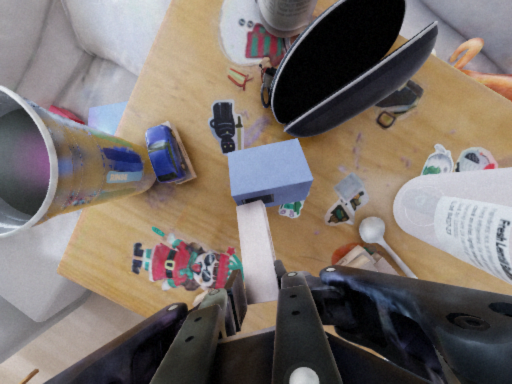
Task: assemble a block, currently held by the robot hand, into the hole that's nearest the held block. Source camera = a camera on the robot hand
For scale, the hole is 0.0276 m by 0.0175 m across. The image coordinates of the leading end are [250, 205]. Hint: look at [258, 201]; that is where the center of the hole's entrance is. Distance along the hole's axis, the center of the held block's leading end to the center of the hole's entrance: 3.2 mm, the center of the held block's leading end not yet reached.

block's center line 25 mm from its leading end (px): [254, 231]
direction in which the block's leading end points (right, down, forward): [-0.16, -0.87, 0.47]
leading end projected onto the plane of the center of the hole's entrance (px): [250, 202]
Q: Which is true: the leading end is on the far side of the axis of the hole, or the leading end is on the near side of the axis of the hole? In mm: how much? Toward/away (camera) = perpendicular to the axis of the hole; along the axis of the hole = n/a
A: Hard to tell from this view: somewhere between 8.0 mm to the near side and 3.0 mm to the far side. I'd look again from closer, or from another side.
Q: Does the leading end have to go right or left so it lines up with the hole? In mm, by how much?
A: right, 7.9 mm
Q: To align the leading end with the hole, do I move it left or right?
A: right
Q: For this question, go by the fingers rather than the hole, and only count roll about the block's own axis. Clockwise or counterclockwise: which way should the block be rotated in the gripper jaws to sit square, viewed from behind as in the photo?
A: Clockwise
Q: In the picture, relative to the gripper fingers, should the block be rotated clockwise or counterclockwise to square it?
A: It should be rotated clockwise.
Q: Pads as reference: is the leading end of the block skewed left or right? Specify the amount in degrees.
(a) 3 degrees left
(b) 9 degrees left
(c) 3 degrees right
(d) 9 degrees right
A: c
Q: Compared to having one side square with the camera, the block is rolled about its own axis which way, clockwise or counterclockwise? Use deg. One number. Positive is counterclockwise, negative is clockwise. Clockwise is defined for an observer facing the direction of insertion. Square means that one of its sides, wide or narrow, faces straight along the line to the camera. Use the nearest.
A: 15
